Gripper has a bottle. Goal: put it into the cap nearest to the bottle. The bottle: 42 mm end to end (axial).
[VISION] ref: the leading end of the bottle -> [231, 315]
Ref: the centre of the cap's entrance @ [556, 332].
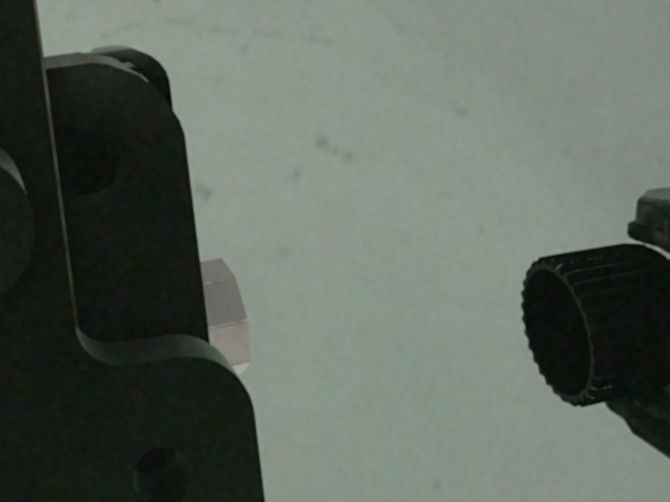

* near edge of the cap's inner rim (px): [586, 327]
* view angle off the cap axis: 64°
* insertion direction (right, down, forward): [0.97, -0.15, 0.19]
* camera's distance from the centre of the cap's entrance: 17.1 cm
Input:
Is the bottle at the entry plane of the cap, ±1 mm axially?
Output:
no
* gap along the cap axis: 33.8 mm
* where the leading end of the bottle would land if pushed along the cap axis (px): [530, 257]
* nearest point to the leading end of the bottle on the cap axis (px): [251, 394]
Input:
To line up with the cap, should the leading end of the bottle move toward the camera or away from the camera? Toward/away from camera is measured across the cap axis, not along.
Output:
toward
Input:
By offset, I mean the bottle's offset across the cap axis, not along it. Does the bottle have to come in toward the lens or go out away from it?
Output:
in
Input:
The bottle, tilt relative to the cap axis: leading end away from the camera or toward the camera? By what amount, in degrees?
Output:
0°
